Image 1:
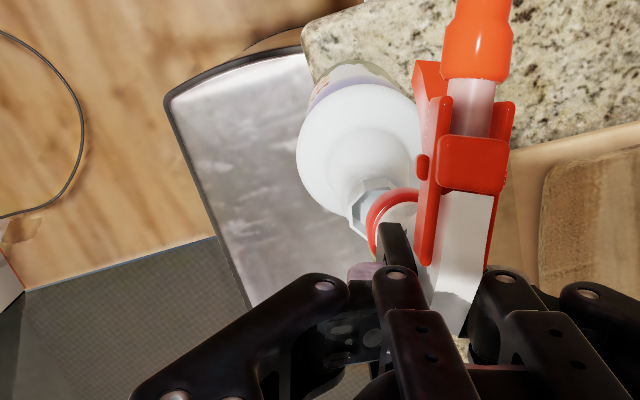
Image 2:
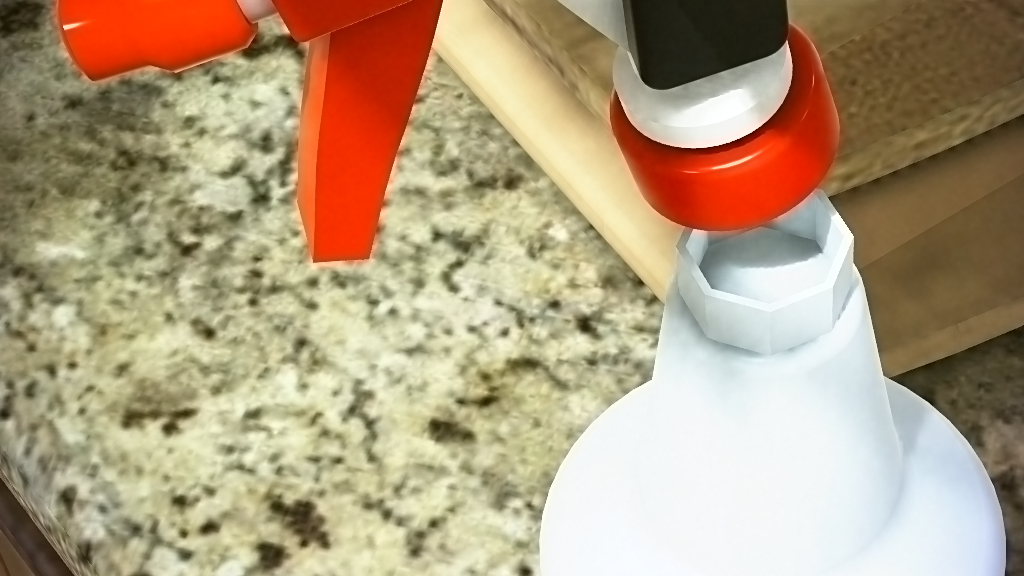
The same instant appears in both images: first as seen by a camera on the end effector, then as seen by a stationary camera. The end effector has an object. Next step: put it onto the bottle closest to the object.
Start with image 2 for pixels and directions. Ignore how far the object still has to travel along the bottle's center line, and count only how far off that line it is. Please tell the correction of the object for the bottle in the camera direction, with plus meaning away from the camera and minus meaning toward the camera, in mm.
-9 mm
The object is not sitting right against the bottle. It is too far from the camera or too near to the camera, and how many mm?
Too far from the camera, by 9 mm.
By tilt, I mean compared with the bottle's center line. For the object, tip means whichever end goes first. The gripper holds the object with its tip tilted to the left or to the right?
The tip is tilted to the right.
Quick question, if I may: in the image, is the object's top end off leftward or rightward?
It is off 12° leftward.
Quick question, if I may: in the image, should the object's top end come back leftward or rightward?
It should come back 12° rightward.
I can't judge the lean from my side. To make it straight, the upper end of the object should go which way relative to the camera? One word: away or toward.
away
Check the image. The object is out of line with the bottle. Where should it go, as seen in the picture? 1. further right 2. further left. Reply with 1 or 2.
1
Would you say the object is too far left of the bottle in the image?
Yes
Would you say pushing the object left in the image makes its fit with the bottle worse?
Yes
